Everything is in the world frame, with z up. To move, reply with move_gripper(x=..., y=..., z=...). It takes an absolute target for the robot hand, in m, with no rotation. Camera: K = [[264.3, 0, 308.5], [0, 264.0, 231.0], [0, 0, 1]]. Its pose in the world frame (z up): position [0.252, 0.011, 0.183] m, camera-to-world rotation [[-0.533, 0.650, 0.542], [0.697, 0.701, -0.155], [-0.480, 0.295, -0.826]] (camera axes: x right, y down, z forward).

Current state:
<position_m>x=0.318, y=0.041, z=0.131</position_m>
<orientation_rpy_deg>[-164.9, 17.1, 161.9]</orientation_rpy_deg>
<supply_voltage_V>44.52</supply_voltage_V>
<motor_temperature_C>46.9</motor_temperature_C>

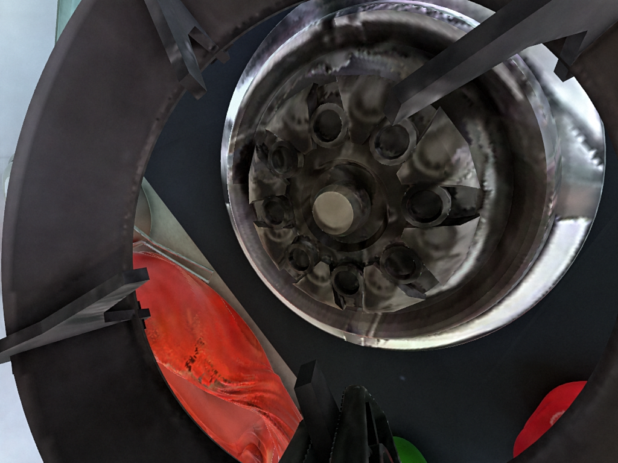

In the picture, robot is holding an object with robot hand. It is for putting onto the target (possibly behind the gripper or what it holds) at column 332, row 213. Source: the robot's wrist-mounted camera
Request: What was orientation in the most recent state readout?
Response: [-164.9, 17.1, 161.9]
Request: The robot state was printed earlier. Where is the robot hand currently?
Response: x=0.318, y=0.041, z=0.131
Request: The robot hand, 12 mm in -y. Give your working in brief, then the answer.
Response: Now at x=0.318, y=0.041, z=0.131
Move by x=0.000, y=-0.012, z=0.000
x: 0.318 + 0.000 = 0.318
y: 0.041 - 0.012 = 0.029
z: 0.131 + 0.000 = 0.131
=> move_gripper(x=0.318, y=0.029, z=0.131)
